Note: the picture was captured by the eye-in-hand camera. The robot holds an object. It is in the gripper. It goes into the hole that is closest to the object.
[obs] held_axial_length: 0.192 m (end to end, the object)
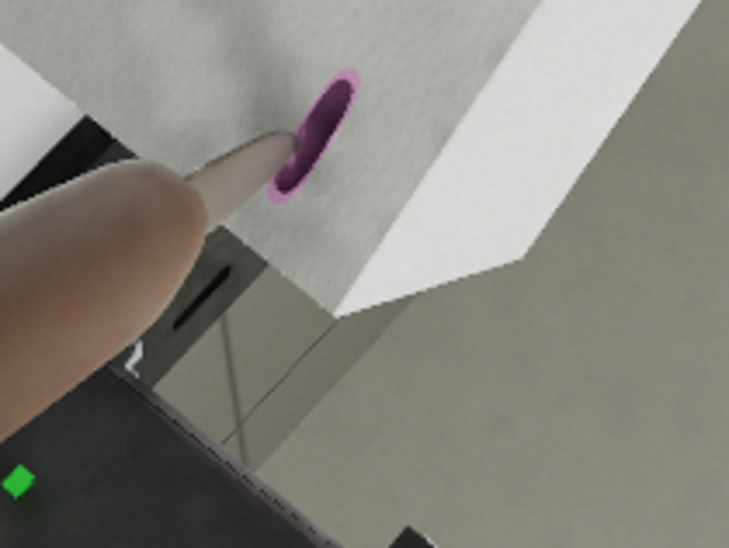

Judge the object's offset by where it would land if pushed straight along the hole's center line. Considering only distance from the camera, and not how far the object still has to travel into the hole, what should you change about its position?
Move it closer to the camera
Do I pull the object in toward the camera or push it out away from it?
Pull it in toward the camera, 3 mm.
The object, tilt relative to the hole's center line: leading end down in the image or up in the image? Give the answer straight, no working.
Up
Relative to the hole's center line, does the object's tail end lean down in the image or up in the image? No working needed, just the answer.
Down
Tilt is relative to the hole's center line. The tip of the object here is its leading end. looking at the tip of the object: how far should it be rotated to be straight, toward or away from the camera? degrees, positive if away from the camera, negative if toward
-7°
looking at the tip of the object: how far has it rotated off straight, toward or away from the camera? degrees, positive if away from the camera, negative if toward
+7°
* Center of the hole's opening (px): (313, 136)
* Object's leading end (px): (292, 149)
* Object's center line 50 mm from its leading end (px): (114, 257)
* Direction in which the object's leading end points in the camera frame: [0.35, -0.24, 0.90]
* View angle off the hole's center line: 26°
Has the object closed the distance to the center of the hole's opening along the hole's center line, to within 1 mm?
Yes
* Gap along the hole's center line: 0 mm
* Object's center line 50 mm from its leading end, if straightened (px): (31, 196)
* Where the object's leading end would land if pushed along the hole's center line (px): (292, 149)
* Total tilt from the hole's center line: 10°
